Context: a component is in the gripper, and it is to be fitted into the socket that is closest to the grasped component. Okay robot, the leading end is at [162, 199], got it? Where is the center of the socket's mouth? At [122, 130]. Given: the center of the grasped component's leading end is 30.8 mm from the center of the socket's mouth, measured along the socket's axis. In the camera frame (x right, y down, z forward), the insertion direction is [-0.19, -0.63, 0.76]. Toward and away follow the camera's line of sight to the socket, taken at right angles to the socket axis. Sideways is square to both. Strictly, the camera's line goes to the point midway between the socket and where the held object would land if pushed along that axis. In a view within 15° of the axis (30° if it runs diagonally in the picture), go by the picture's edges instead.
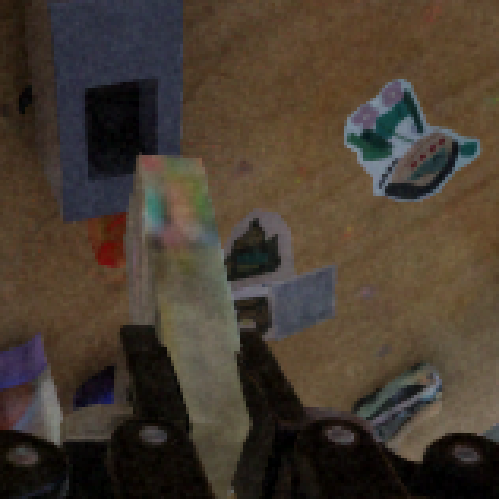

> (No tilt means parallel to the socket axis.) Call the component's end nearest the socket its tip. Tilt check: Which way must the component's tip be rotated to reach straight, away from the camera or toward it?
The tip must be rotated 6° toward the camera.
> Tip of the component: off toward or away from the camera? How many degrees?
Away, 6°
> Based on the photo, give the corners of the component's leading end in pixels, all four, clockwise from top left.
[136, 152], [202, 156], [185, 242], [123, 239]
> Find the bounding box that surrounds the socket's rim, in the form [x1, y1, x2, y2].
[84, 77, 156, 181]
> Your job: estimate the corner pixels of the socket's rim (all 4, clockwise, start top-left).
[84, 89], [156, 77], [156, 169], [89, 181]
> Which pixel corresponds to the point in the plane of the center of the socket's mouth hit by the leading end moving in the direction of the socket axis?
[123, 127]
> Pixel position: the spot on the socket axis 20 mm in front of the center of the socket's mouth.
[145, 175]
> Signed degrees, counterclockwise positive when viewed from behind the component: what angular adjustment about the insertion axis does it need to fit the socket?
+8
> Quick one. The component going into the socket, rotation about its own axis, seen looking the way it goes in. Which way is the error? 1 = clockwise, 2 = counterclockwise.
1
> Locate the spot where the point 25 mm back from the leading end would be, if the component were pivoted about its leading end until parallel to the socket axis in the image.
[198, 270]
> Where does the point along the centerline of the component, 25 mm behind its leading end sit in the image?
[173, 271]
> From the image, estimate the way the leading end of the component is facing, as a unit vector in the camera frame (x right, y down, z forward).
[0.03, -0.64, 0.77]
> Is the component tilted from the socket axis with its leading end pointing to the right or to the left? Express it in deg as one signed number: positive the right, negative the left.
11
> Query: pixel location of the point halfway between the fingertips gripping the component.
[183, 375]
